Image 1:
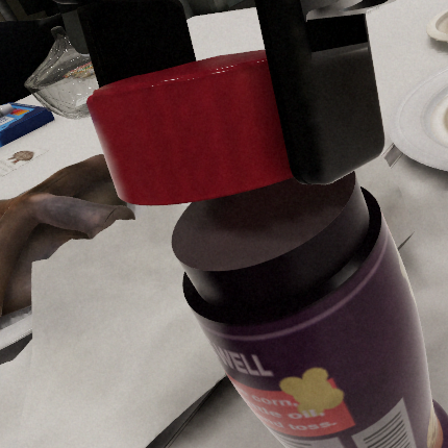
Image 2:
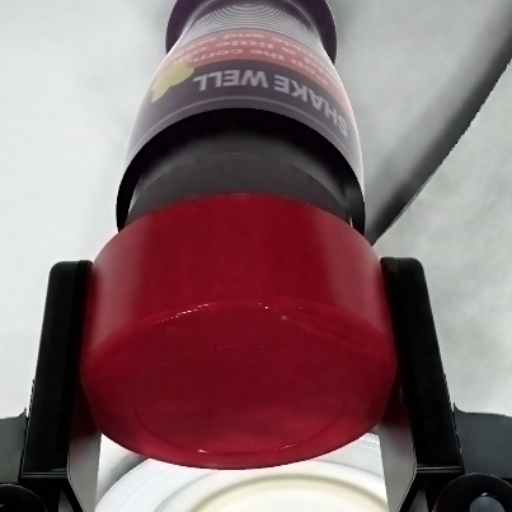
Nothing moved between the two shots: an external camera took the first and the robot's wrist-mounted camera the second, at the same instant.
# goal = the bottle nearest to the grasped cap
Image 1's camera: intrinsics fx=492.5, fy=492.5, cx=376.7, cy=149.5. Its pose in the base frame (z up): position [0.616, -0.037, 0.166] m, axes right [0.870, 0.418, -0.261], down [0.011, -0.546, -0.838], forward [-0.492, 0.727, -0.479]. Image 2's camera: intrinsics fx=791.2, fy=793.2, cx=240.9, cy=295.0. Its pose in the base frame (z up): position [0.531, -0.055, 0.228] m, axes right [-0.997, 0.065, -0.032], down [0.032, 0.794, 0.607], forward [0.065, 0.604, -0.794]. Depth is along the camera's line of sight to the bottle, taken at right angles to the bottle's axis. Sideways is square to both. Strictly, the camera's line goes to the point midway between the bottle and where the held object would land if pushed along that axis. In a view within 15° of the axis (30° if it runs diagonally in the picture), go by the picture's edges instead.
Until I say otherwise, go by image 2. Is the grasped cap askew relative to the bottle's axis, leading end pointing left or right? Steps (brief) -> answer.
Leading end at x=235, y=297
20 mm back along its center line: x=239, y=400
If it were straight, that would be at x=230, y=378
The difference has a component of 10.4 px right
At about 6.6 px/mm, that's 10.4 / 6.6 = 1.6 mm
Its back end leans asin(1.6 / 20) = 5° that way, so its leading end points left
=> Left
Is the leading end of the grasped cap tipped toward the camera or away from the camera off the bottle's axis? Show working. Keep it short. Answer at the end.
If it were straight, the grasped cap would be seen about 38° from end-on
It's seen about 52° from end-on
Its back end leans 52 - 38 = 14° away from the camera, so its leading end points toward the camera
=> Toward
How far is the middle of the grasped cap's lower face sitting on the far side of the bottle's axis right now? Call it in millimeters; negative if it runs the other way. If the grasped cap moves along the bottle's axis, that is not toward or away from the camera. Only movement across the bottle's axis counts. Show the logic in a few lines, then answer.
Image 2: leading end at x=235, y=297, bottle at x=238, y=258
Image 1: leading end at x=245, y=159, bottle at x=264, y=201
Let g be the gap along the axis, d the offset away from image 2's camera, and s the offset to the right in image 2
s ≈ 0.0 mm
In image 2 it looks 6.5 mm out along the axis: 0.57 g + 0.82 d = 6.5
In image 1 it looks 9.6 mm out along the axis: 0.87 g + 0.27 d + 0.41 s = 9.6
Solving: g = 10.9 mm, d = 0.3 mm
=> 0.3
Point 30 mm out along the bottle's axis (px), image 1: x=206, y=77
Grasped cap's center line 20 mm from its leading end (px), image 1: x=220, y=65
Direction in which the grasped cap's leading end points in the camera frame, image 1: [0.18, 0.95, 0.25]
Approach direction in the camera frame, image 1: [0.26, 0.84, 0.48]
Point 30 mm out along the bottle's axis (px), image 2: x=231, y=373
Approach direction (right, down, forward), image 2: [0.03, -0.61, 0.79]
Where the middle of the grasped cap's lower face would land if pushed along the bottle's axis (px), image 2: x=238, y=259
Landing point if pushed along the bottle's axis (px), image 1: x=265, y=200
